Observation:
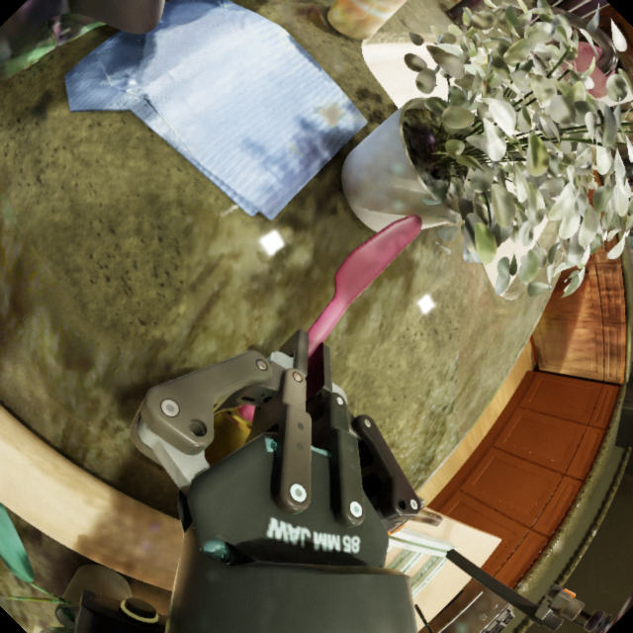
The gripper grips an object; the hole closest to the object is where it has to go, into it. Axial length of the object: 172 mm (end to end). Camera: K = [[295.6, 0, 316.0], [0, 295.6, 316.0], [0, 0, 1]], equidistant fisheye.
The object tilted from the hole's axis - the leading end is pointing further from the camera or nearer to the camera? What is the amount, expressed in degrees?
Further, 12°
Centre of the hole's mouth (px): (241, 421)
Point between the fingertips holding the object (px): (304, 348)
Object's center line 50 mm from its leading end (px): (293, 358)
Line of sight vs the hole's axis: 78°
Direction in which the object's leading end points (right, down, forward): [-0.63, 0.77, -0.02]
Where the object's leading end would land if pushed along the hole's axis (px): (241, 421)
